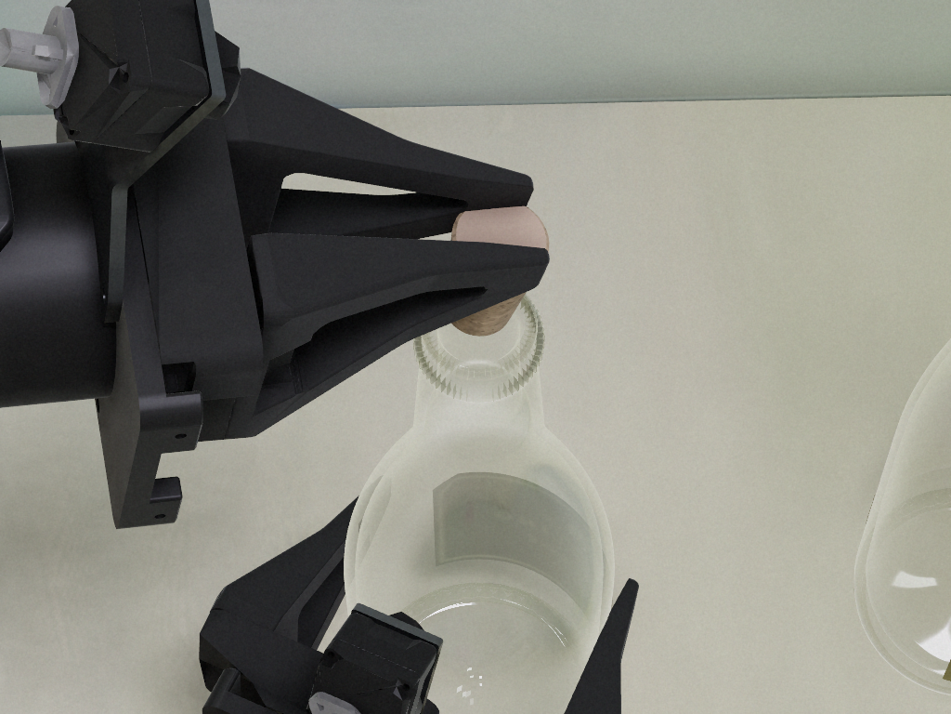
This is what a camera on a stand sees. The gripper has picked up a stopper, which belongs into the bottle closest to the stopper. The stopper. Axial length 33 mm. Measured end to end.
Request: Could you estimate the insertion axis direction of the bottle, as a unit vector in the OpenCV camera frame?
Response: [0.00, 0.42, 0.91]

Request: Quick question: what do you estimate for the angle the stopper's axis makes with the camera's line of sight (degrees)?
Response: 30.0°

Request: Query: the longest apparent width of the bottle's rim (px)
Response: 92 px

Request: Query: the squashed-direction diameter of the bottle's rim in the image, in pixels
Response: 82 px

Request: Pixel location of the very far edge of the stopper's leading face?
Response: (476, 275)

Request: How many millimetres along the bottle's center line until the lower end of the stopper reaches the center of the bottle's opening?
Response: 5 mm

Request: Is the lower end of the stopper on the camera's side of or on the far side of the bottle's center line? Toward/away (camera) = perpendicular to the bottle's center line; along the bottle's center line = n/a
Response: Far side

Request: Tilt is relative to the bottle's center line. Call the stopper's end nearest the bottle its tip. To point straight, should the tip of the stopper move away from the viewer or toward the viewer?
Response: away

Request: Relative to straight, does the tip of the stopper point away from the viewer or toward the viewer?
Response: toward

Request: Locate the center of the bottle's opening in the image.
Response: (478, 320)

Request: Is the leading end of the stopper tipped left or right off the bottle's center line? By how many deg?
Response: Left, 9.7°

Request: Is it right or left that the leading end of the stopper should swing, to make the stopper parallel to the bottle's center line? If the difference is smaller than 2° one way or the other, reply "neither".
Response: Right

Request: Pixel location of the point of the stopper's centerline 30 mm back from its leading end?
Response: (498, 245)

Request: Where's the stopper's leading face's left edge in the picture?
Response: (441, 303)

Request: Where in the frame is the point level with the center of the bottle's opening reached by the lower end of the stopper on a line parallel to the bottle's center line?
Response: (476, 315)

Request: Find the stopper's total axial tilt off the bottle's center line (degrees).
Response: 10.2°
